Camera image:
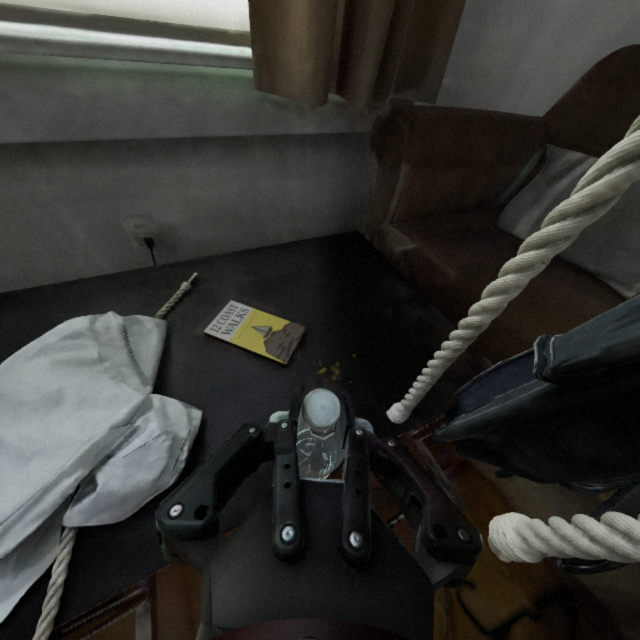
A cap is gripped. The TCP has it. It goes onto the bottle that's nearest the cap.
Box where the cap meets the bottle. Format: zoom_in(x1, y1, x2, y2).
zoom_in(270, 370, 370, 470)
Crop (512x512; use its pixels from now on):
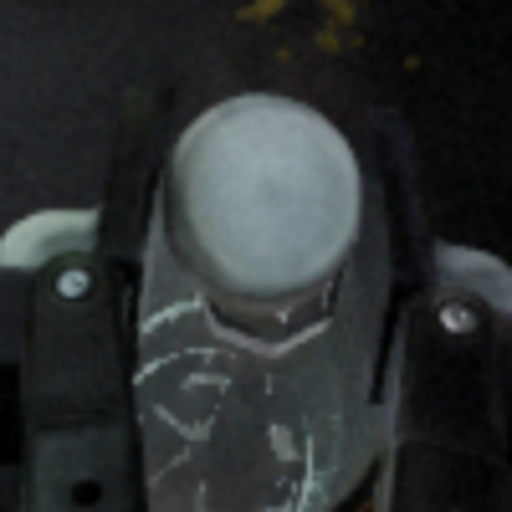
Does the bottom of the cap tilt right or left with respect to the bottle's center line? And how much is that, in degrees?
1 degree right
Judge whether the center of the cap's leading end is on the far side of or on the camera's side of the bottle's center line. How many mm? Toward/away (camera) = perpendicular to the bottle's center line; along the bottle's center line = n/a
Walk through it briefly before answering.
Bottom at (258, 211), bottle at (269, 258)
Gap along the axis ≈ 2.9 mm
Pushed straight on, it lands at (257, 217)
Its miss has a component of 34.5 px away from the camera
Scale that way ≈ 6.64 px/mm
Offset = 34.5 / 6.64 = 5.2 mm
=> 5.2 mm to the far side
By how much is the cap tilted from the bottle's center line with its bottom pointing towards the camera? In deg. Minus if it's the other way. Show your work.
If it were straight, the cap would be seen about 18° from end-on
It's seen about 14° from end-on
Its top leans 18 - 14 = 4° towards the camera, so its bottom points away from the camera
=> -4
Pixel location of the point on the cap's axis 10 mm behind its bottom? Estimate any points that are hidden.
(262, 193)
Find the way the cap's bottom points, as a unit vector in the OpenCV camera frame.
[-0.06, 0.58, 0.81]
